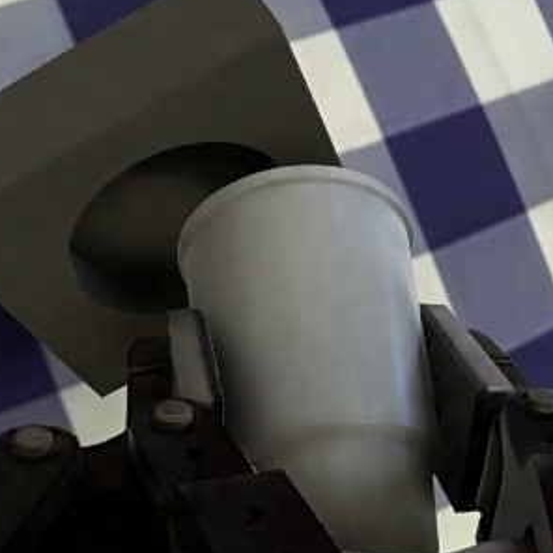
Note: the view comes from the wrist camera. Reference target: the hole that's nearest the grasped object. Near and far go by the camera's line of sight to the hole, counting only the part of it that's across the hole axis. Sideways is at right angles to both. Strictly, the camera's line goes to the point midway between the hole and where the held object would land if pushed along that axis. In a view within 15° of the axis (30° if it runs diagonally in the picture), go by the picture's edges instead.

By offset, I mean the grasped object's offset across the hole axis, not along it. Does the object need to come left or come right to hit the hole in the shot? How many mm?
Left, 18.8 mm
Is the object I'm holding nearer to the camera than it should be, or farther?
It's nearer than it should be.
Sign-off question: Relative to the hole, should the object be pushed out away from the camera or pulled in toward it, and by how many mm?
Out away from the camera, 1.3 mm
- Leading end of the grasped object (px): (295,245)
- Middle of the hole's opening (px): (183,234)
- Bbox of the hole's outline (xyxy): [67, 141, 293, 313]
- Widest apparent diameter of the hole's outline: 237 px
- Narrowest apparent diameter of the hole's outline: 155 px
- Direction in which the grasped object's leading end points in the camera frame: [0.01, -0.82, 0.57]
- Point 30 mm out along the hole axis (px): (233,348)
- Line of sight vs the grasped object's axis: 52 deg
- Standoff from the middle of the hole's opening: 15.9 mm
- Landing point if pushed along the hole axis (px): (265,189)
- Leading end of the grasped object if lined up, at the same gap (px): (209,291)
